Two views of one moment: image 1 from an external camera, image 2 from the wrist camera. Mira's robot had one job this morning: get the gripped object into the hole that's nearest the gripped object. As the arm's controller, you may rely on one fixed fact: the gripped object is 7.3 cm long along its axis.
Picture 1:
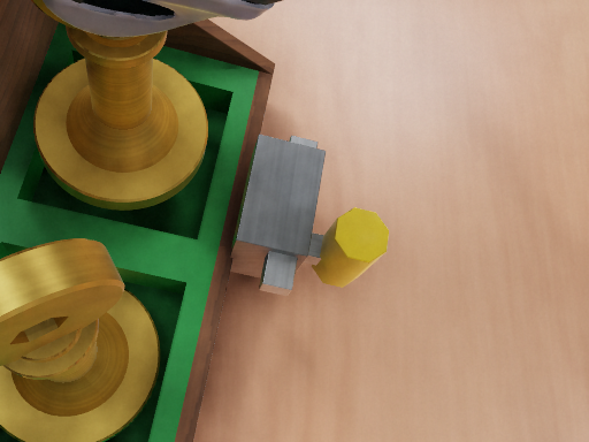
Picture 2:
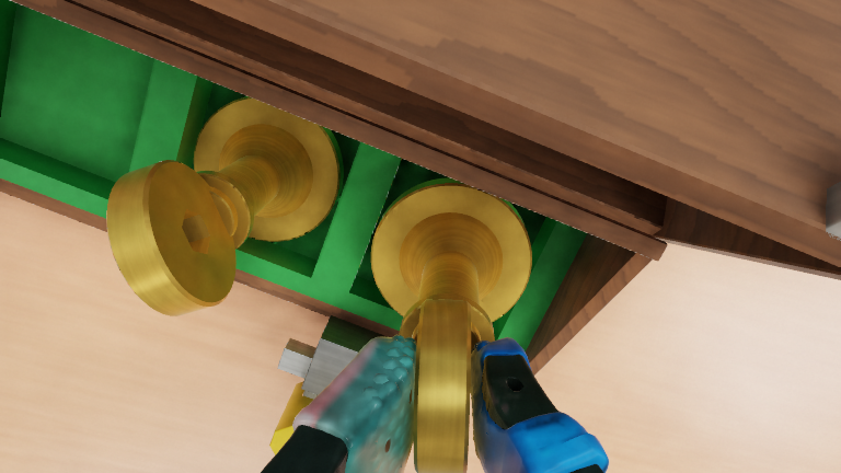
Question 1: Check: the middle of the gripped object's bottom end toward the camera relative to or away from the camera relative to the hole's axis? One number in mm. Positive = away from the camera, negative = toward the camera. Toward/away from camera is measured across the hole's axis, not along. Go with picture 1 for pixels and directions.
0
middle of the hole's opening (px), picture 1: (132, 141)
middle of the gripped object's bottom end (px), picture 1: (124, 134)
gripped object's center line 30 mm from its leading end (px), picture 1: (119, 65)
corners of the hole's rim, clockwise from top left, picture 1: (71, 49), (234, 91), (197, 240), (15, 198)
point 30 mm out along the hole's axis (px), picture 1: (127, 76)
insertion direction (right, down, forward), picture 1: [-0.20, 0.34, 0.92]
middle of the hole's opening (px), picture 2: (451, 253)
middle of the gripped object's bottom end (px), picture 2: (451, 252)
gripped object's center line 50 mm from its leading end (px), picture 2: (445, 356)
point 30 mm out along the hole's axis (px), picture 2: (449, 303)
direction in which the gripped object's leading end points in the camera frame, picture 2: [0.07, -0.34, 0.94]
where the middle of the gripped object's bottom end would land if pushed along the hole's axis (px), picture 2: (451, 247)
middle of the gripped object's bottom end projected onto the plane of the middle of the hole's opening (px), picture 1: (124, 142)
